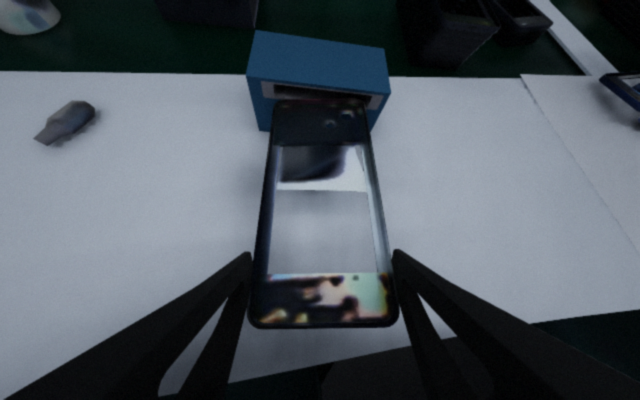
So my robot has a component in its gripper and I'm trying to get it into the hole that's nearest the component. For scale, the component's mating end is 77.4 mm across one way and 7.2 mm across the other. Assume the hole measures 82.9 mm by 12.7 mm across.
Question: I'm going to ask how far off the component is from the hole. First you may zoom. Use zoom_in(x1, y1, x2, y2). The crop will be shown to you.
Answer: zoom_in(160, 20, 520, 380)
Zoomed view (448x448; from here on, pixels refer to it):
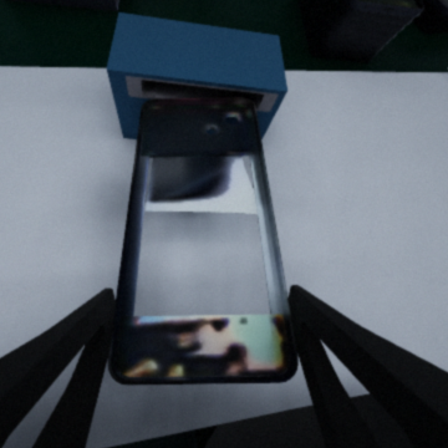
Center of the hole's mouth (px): (203, 95)
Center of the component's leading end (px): (198, 102)
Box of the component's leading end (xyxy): [148, 96, 248, 107]
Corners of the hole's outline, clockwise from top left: (140, 79), (264, 94), (258, 109), (142, 96)
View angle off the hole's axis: 41°
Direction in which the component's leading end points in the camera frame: [-0.01, -0.90, 0.44]
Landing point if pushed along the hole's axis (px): (198, 99)
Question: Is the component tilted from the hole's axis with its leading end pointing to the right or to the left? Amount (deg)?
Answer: Left, 2°
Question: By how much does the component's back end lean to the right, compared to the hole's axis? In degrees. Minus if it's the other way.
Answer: 2
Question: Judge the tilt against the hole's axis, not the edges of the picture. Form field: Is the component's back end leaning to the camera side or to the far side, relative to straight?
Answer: The back end leans 5° to the camera side.
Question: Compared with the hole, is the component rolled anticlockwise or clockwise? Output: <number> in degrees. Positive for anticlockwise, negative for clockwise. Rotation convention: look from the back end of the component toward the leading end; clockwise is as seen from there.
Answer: 7
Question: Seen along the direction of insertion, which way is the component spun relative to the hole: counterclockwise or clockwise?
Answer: It's spun counterclockwise.
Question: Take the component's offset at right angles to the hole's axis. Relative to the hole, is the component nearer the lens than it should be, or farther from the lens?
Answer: Farther
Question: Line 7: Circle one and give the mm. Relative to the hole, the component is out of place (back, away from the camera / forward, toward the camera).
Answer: Back, away from the camera, 3.8 mm
